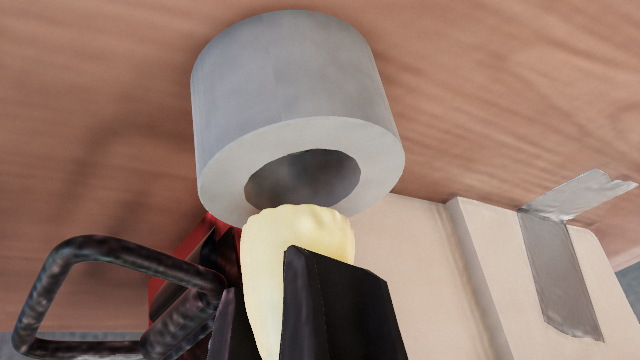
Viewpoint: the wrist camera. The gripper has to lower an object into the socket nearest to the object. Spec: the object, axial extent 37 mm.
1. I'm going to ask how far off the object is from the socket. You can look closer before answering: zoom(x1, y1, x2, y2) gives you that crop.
zoom(180, 100, 390, 310)
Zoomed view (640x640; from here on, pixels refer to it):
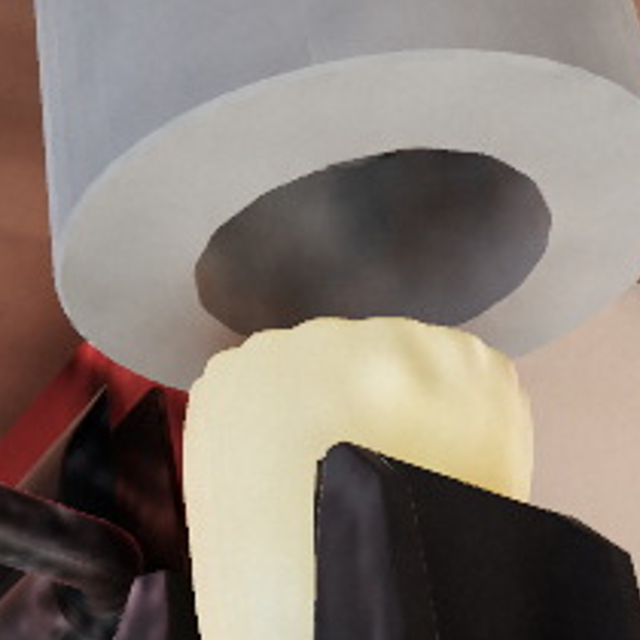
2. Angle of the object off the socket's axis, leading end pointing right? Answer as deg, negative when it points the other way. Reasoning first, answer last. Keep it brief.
Leading end at [364, 395]
10 mm back along its center line: [360, 497]
If it were straight, that would be at [382, 496]
The difference has a component of 22.0 px left
At about 11.4 px/mm, that's 22.0 / 11.4 = 1.9 mm
Its tail end leans asin(1.9 / 10) = 11° that way, so its leading end points right
=> +11
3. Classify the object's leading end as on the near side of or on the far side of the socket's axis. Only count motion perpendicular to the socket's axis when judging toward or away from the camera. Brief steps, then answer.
Leading end at [364, 395], socket at [378, 258]
Gap along the axis ≈ 8.8 mm
Pushed straight in, it lands at [349, 313]
Its miss has a component of 48.2 px to the far side
Scale that way ≈ 5.46 px/mm
Offset = 48.2 / 5.46 = 8.8 mm
=> Far side
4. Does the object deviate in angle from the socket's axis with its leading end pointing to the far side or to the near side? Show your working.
If it were straight, the object would be seen about 64° from end-on
It's seen about 63° from end-on
Its tail end leans 64 - 63 = 1° to the near side, so its leading end points to the far side
=> Far side
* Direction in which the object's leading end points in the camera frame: [0.01, -0.84, 0.54]
